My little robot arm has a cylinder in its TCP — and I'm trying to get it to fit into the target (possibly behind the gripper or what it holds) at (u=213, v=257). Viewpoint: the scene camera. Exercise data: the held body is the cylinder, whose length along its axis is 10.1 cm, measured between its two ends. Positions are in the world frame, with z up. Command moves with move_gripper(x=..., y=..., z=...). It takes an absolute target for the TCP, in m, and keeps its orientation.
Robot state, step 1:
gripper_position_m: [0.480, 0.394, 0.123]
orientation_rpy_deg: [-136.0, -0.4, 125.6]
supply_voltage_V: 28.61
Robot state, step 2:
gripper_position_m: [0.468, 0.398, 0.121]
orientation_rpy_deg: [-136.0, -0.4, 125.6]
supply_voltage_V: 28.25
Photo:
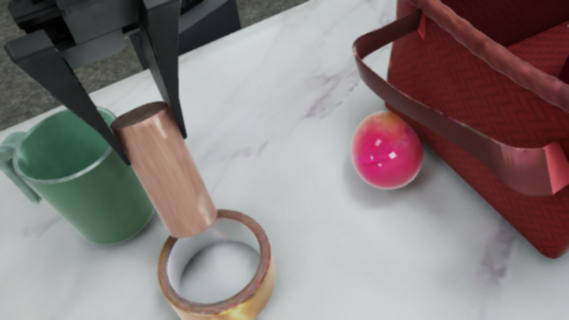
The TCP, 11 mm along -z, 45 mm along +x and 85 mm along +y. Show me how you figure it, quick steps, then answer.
Now at [0.468, 0.398, 0.121]
Move by [0.045, 0.085, -0.011]
x: 0.468 + 0.045 = 0.513
y: 0.398 + 0.085 = 0.483
z: 0.121 - 0.011 = 0.110
Final answer: move_gripper(x=0.513, y=0.483, z=0.110)
